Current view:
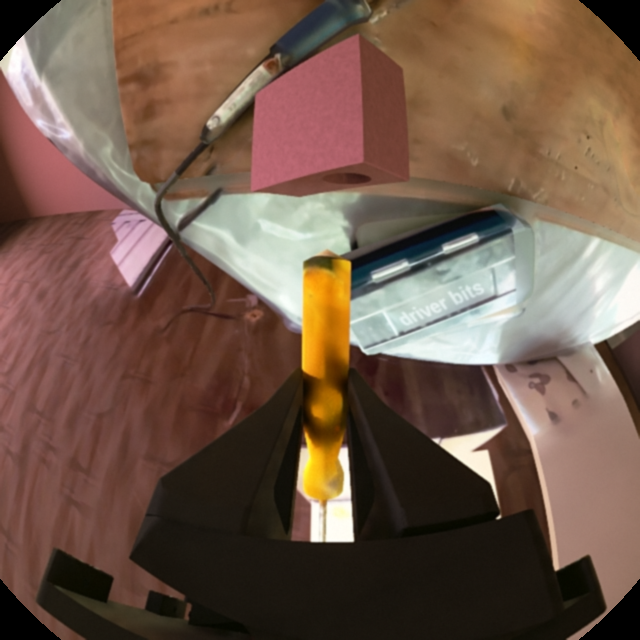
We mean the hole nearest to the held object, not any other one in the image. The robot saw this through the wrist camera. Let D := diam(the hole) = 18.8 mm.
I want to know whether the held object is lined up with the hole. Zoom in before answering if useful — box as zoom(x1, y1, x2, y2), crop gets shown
zoom(150, 140, 510, 500)
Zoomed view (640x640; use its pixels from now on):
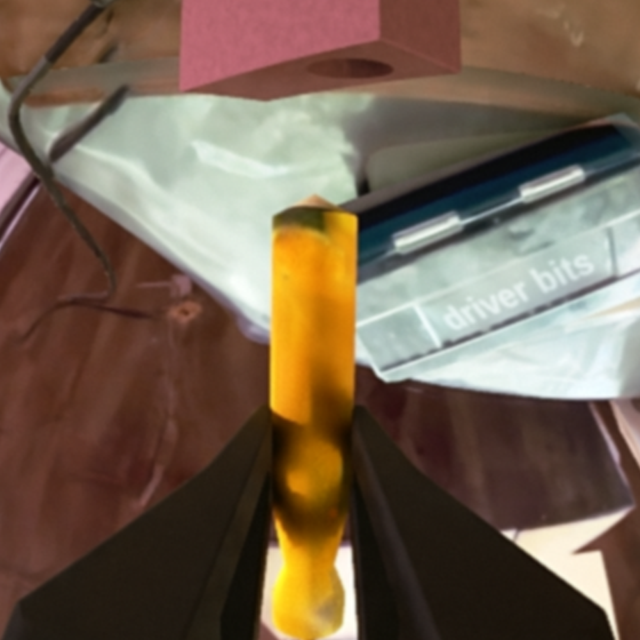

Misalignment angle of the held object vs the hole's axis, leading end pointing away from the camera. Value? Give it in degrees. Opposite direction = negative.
11

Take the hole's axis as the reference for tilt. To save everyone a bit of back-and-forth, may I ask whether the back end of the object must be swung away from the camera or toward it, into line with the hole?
Away

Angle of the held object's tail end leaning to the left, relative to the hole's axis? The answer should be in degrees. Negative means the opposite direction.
0

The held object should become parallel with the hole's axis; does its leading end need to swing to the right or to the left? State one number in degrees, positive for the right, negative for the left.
0
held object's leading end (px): (314, 193)
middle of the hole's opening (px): (349, 69)
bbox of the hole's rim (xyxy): [305, 58, 393, 78]
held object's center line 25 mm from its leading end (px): (313, 310)
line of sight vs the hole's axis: 76°

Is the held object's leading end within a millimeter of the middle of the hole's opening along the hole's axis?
no
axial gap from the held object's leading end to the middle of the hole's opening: 27.6 mm
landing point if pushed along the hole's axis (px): (315, 68)
